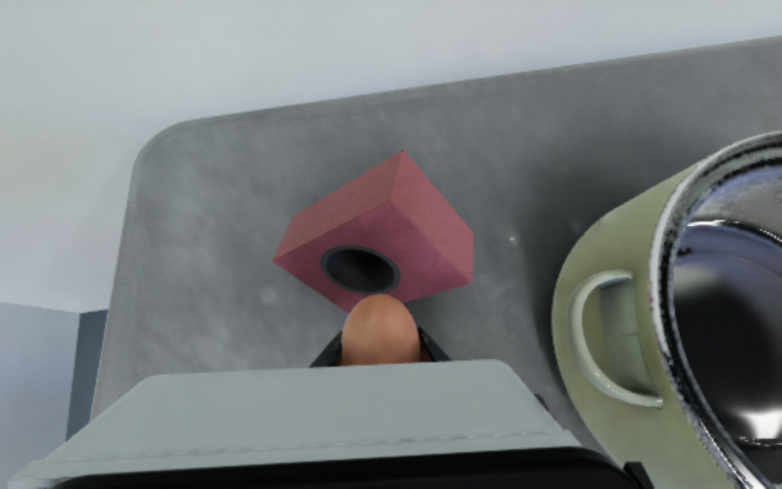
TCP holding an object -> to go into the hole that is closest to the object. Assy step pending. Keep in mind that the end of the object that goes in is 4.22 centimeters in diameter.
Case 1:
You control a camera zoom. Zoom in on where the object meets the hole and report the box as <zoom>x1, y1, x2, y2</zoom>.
<zoom>270, 220, 450, 400</zoom>
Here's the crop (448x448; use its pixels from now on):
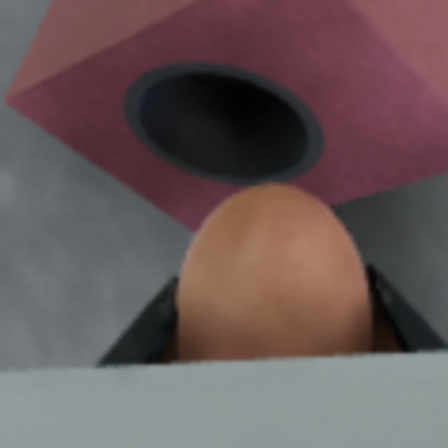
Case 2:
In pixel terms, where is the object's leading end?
(269, 188)
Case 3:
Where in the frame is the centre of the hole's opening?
(223, 129)
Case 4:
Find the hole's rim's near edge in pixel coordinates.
(233, 76)
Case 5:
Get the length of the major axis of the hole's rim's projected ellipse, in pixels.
175 px
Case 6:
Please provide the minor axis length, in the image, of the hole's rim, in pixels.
98 px
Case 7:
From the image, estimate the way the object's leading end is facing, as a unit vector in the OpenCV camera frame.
[-0.05, -0.89, 0.46]
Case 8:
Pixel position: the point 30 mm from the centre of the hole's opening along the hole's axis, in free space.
(194, 234)
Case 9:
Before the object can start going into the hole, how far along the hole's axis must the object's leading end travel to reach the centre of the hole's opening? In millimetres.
17.6 mm
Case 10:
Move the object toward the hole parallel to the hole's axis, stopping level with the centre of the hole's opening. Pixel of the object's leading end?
(282, 127)
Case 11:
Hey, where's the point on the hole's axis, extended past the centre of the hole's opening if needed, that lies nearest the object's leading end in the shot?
(207, 188)
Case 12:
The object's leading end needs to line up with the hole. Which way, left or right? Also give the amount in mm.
left, 14.2 mm
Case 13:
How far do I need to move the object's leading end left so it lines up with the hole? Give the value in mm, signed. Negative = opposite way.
14.2
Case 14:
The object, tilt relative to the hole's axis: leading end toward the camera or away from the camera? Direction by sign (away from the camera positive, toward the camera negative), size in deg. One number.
-11
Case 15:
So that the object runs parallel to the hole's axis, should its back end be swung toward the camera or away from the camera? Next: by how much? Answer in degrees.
toward, 11°
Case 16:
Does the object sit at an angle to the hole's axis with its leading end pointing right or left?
left
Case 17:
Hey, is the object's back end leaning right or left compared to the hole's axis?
right
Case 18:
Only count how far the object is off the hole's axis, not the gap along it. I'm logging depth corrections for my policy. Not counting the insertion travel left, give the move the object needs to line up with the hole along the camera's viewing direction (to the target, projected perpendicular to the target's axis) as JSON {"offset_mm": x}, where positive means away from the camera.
{"offset_mm": 7.0}
